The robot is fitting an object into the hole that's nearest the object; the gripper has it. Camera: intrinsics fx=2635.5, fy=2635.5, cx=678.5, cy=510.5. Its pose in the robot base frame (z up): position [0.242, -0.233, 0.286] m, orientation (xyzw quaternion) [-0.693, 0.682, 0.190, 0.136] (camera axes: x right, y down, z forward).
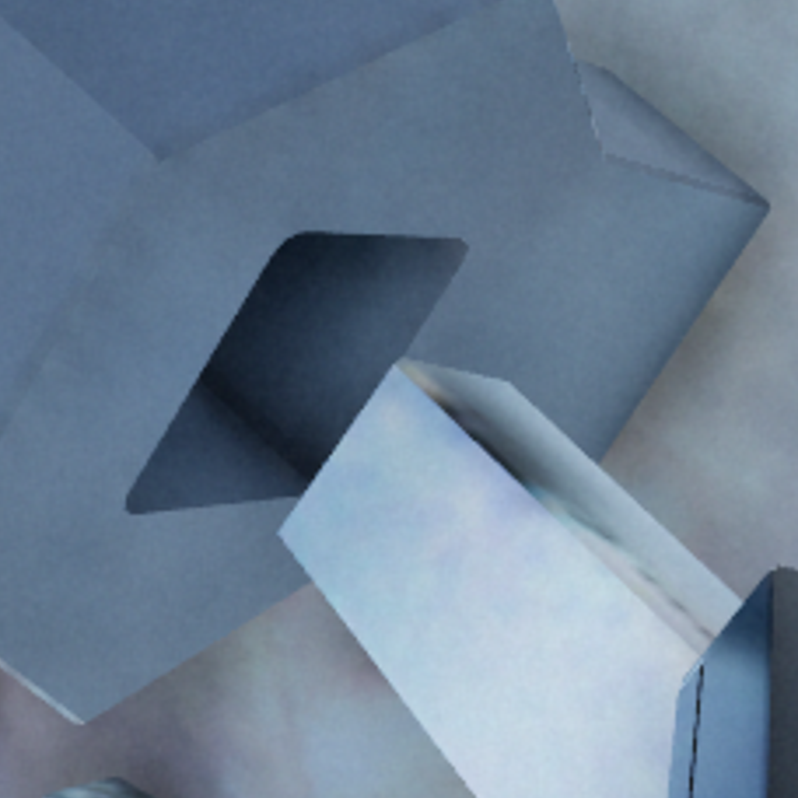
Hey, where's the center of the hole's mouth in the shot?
(302, 372)

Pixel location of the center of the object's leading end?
(391, 449)

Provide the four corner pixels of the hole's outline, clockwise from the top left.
(286, 230), (477, 238), (315, 494), (113, 517)

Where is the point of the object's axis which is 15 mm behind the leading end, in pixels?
(582, 661)

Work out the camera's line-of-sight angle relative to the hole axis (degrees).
63.9

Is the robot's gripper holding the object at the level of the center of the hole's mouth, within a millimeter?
No

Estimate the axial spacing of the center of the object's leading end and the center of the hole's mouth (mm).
6

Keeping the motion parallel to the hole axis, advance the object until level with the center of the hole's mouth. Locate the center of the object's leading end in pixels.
(303, 369)

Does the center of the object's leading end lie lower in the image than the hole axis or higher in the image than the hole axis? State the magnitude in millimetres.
0 mm

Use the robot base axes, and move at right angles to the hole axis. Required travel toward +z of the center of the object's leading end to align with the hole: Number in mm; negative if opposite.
0

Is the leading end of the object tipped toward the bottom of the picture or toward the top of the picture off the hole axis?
Up

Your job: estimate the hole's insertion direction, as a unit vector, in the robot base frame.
[0.60, 0.80, 0.00]

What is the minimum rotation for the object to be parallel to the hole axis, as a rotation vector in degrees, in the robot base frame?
[4, -3, 3]

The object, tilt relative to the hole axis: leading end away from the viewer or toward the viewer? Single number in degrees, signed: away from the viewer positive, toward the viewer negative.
+3.4

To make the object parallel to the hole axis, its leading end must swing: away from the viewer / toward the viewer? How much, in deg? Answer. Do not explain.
3.4° toward

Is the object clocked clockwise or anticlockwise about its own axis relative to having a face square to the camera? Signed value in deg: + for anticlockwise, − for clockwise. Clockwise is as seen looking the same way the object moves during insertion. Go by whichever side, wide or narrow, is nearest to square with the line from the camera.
+19.7

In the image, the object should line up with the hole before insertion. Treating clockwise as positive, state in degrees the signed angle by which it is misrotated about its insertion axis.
+6.4°

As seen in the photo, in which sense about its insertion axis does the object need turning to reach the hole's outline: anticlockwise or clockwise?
anticlockwise
